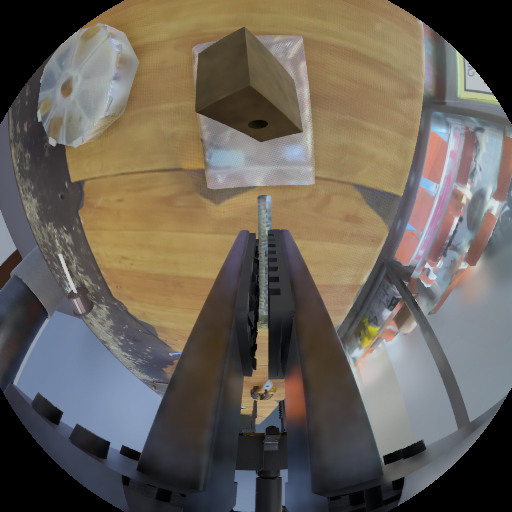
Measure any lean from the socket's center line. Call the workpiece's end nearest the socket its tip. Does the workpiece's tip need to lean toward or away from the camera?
It needs to lean toward the camera.

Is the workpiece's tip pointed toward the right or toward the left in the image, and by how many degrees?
Toward the right, 3°
